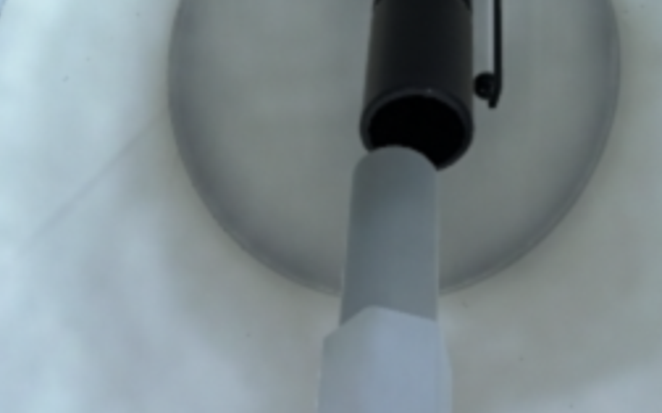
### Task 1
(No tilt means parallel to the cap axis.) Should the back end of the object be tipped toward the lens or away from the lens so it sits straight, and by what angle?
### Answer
Away from the lens, 8°
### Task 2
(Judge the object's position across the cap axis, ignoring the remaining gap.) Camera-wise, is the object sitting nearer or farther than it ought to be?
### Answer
nearer
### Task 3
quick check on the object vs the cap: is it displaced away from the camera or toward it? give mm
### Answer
toward the camera, 3 mm
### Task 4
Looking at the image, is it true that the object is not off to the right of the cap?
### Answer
Yes
